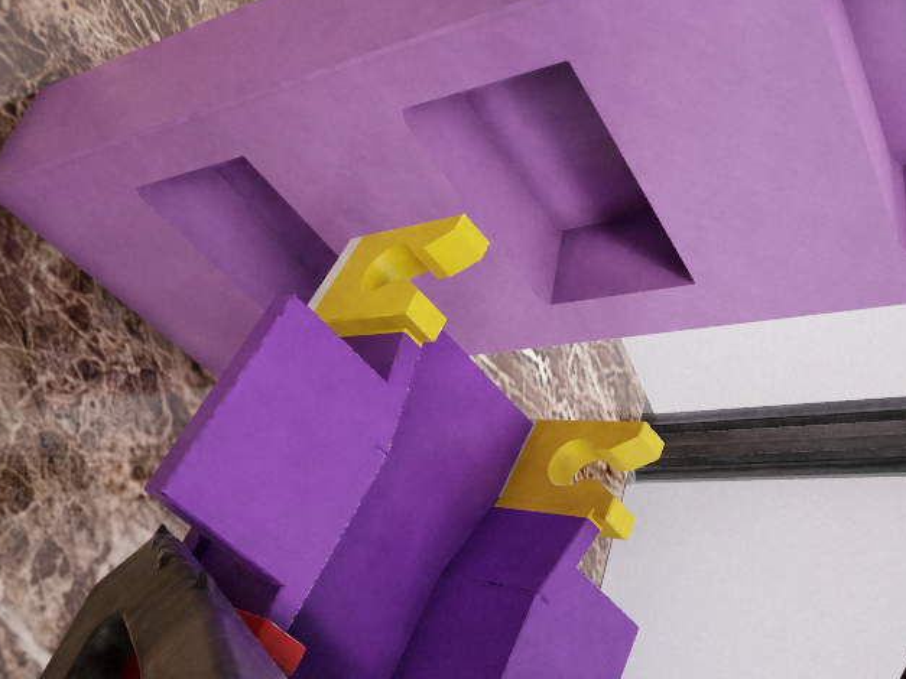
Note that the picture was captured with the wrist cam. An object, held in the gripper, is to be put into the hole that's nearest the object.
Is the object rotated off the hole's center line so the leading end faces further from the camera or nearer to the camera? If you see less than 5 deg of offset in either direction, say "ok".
ok
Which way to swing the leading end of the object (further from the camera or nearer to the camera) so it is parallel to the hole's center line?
Further
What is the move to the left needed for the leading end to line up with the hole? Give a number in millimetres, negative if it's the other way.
-3.8
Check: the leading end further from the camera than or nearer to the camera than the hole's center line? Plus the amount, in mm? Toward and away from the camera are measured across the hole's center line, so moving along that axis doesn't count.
Nearer, 0.3 mm
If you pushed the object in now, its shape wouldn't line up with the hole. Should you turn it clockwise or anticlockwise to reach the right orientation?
Turn it clockwise.
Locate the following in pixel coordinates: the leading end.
(507, 341)
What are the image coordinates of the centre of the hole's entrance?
(554, 202)
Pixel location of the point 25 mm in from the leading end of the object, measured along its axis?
(443, 465)
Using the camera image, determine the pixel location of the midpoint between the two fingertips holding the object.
(272, 663)
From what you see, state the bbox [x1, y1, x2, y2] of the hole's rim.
[395, 60, 696, 305]
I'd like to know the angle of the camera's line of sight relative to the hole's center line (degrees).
50 deg
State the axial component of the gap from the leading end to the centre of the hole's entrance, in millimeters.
32.4 mm
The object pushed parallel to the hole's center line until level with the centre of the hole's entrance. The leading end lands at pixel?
(534, 197)
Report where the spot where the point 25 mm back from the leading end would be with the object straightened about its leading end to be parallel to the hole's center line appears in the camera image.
(482, 476)
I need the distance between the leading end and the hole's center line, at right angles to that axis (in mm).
3.8 mm
